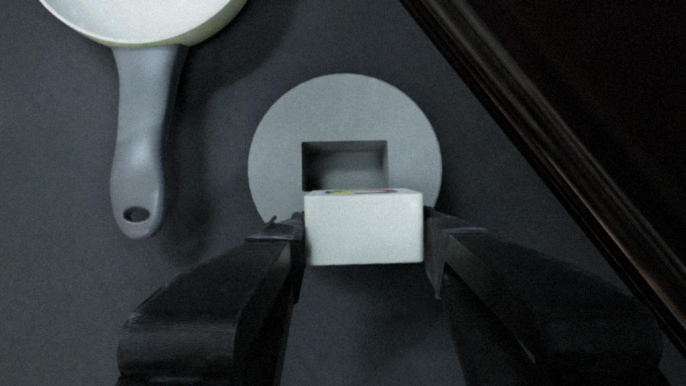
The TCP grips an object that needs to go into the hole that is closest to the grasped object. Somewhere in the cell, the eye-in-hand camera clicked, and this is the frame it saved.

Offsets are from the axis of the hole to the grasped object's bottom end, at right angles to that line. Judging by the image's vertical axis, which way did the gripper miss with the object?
Down
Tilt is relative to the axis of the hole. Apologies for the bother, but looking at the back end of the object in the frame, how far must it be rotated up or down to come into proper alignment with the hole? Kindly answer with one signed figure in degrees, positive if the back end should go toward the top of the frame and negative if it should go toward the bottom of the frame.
+11°
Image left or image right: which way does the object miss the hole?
Image right
